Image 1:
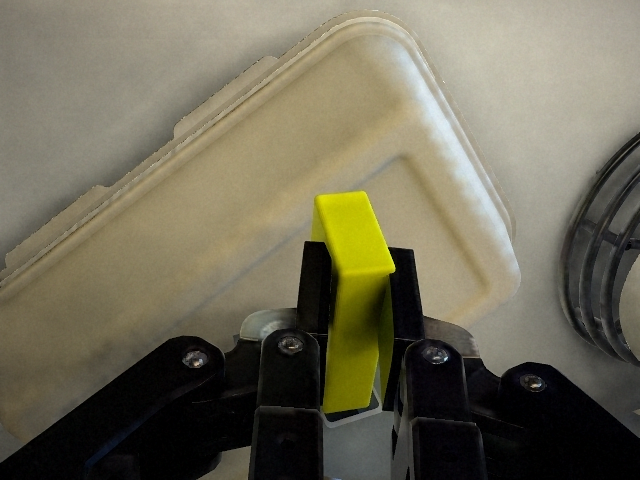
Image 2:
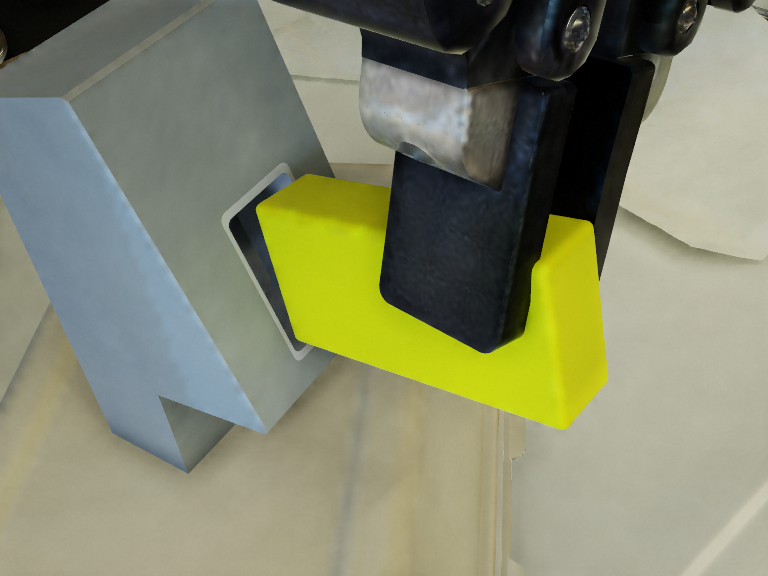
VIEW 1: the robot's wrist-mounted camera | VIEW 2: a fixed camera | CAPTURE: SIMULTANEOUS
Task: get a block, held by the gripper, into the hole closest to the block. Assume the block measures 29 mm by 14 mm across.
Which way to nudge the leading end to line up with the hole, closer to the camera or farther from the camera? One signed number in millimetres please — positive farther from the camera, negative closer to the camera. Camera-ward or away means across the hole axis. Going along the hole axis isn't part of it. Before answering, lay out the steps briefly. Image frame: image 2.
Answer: Image 2: leading end at [300, 257], hole at [291, 264]
Image 1: leading end at [334, 371], hole at [334, 371]
Let g be the gap along the axis, d the offset away from image 2's camera, and s the offset downward in image 2
s ≈ -1.5 mm
In image 2 it looks 1.3 mm out along the axis: 0.69 g + 0.72 d = 1.3
In image 1 it looks 0.0 mm across the axis (right is positive): -0.95 d + 0.3 s = 0.0
Solving: g = 2.4 mm, d = -0.5 mm
So: 0.5
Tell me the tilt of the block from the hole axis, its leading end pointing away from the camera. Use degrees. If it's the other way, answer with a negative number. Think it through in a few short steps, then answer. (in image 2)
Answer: Leading end at [300, 257]
50 mm back along its center line: [530, 317]
If it were straight, that would be at [532, 296]
The difference has a component of 2.5 px farther from the camera
At about 3.48 px/mm, that's 2.5 / 3.48 = 0.7 mm
Its tail end leans asin(0.7 / 50) = 1° that way, so its leading end points closer to the camera
So: -1
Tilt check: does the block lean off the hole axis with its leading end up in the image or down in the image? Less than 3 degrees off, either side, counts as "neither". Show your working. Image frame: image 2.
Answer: Leading end at [300, 257]
50 mm back along its center line: [530, 317]
If it were straight, that would be at [532, 296]
The difference has a component of 20.5 px down in the image
At about 6.72 px/mm, that's 20.5 / 6.72 = 3.1 mm
Its tail end leans asin(3.1 / 50) = 4° that way, so its leading end points up in the image
So: up
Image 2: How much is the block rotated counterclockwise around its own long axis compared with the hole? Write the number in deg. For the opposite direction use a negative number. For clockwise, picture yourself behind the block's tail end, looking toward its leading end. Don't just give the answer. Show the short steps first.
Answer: Across its leading end, its midline runs from [279, 187] to [318, 322]
Matched to the hole, that would run from [270, 193] to [326, 315]
So it's rolled about 9° clockwise
So: -9
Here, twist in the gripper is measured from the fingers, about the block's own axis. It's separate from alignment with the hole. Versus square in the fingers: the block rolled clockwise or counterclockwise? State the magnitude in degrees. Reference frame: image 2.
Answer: counterclockwise, 15 degrees
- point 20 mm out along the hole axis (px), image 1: [339, 332]
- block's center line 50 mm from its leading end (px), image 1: [350, 252]
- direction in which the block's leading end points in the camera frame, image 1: [-0.07, 0.72, 0.69]
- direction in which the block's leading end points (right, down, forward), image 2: [-0.75, -0.20, 0.63]
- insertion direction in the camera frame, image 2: [-0.75, -0.14, 0.65]
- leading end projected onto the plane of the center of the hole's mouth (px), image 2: [291, 256]
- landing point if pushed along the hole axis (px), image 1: [334, 375]
